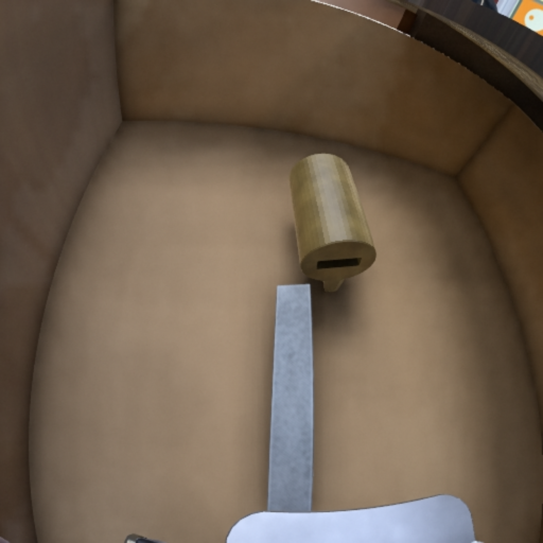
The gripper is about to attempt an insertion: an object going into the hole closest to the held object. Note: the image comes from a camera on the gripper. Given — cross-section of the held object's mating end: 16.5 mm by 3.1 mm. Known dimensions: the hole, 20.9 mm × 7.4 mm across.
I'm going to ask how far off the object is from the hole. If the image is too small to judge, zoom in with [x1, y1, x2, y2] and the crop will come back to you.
[200, 220, 410, 430]
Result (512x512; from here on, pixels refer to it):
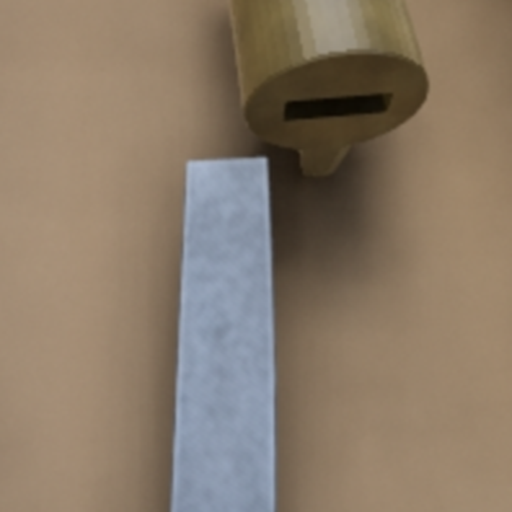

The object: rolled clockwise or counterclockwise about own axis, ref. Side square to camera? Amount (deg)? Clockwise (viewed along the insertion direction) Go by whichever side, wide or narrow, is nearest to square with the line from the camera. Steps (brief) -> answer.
Across its leading end, its midline runs from [186, 163] to [268, 159]
Square to the camera, that would run from [186, 161] to [268, 161]
So it's rolled about 6° counterclockwise
Final answer: Counterclockwise, 6°

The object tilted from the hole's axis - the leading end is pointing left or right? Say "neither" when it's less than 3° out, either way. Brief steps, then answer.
Leading end at [227, 161]
50 mm back along its center line: [225, 433]
If it were straight, that would be at [252, 431]
The difference has a component of 26.8 px left
At about 6.03 px/mm, that's 26.8 / 6.03 = 4.4 mm
Its tail end leans asin(4.4 / 50) = 5° that way, so its leading end points right
Final answer: Right

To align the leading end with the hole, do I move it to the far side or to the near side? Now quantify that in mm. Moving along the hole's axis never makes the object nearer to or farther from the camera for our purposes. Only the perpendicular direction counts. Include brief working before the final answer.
Leading end at [227, 161], hole at [338, 107]
Gap along the axis ≈ 7.3 mm
Pushed straight in, it lands at [223, 127]
Its miss has a component of 2.7 px to the far side
Scale that way ≈ 2.5 px/mm
Offset = 2.7 / 2.5 = 1.1 mm
Final answer: Near side, 1.1 mm

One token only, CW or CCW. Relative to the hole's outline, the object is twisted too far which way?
CCW

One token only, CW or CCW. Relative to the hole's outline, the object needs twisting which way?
CW
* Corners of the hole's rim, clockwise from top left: [285, 101], [394, 92], [386, 112], [282, 121]
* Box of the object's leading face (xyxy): [185, 156, 268, 166]
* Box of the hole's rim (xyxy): [282, 92, 394, 121]
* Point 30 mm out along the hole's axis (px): [365, 257]
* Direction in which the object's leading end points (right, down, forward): [0.03, -0.88, 0.48]
